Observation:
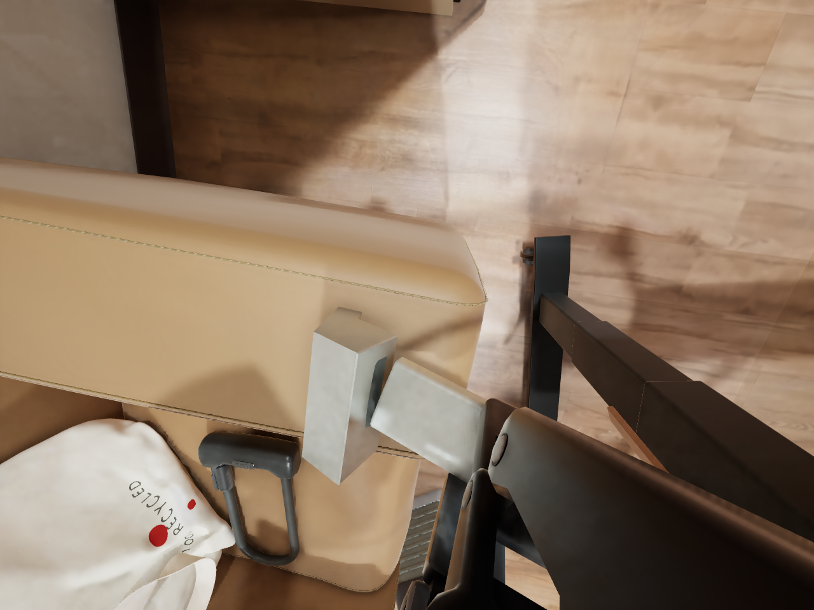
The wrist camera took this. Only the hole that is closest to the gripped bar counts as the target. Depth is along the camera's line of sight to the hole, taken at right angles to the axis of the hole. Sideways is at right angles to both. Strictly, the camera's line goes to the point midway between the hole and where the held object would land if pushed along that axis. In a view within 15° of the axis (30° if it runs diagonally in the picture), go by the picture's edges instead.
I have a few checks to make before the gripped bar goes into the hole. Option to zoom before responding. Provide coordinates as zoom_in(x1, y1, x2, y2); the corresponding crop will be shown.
zoom_in(330, 270, 520, 460)
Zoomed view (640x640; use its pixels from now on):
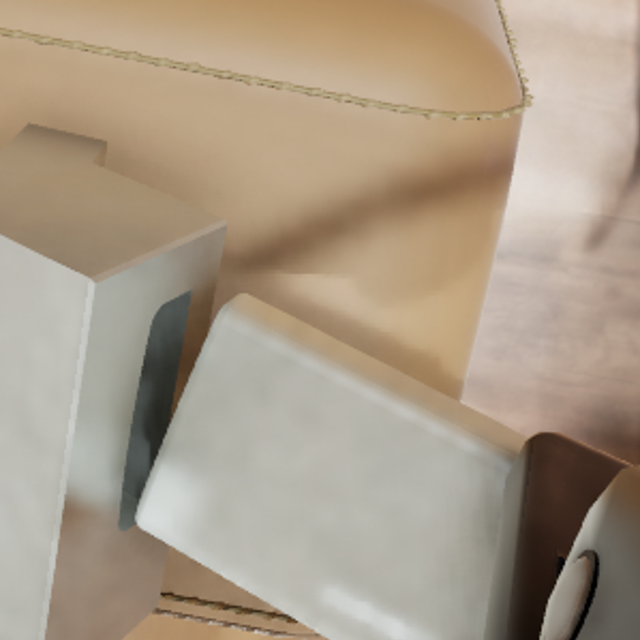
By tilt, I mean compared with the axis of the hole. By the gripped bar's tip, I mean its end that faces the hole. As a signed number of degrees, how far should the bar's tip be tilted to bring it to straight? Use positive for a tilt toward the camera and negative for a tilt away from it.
-15°
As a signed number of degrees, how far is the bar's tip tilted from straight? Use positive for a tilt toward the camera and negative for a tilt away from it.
+15°
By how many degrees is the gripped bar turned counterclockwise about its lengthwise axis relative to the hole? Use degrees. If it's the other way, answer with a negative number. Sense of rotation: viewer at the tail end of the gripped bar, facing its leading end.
-10
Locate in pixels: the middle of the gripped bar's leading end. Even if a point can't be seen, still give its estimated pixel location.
[181, 408]
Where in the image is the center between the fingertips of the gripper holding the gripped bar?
[550, 610]
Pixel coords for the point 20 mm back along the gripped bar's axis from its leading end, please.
[335, 493]
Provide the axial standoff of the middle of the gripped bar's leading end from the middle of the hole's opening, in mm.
3 mm
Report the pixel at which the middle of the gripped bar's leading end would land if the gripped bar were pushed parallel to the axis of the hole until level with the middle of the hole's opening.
[160, 397]
